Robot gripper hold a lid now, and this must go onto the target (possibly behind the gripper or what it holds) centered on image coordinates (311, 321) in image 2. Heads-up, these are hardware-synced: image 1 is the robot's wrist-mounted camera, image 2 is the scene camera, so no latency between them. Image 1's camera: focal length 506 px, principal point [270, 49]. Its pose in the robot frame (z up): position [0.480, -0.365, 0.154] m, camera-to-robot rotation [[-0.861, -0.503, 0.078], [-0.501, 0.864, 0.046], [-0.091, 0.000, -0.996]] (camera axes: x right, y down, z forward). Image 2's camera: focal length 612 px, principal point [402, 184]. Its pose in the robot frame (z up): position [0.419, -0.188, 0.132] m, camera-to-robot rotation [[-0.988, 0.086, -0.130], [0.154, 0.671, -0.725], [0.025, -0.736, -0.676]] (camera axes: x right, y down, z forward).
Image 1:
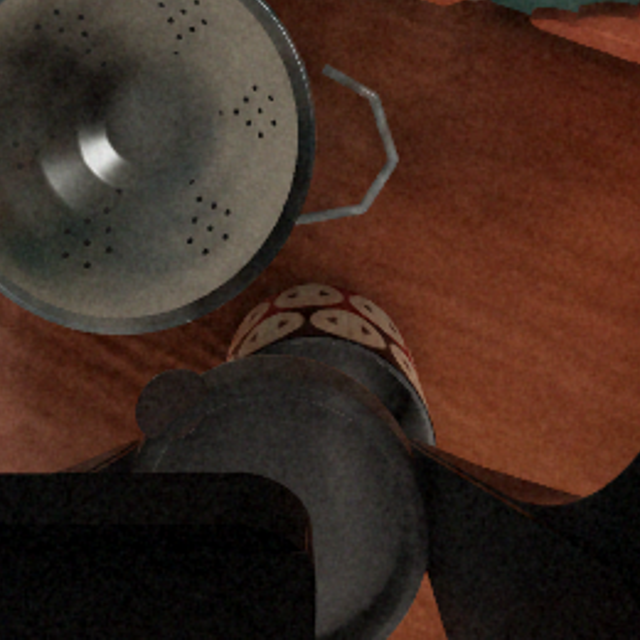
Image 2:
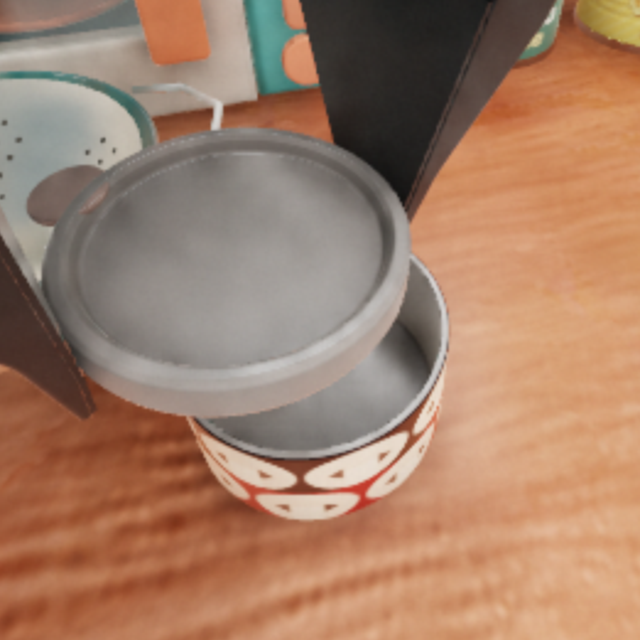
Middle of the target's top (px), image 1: [320, 450]
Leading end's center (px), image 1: [274, 495]
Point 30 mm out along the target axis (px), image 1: [321, 560]
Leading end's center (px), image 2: [240, 261]
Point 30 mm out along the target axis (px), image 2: [300, 230]
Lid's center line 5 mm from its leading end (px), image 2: [238, 244]
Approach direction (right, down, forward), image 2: [-0.03, 0.74, 0.68]
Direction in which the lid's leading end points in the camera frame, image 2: [-0.09, 0.76, 0.65]
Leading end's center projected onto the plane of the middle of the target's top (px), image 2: [256, 326]
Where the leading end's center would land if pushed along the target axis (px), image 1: [281, 424]

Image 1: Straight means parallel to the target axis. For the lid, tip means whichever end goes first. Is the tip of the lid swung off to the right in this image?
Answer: No.
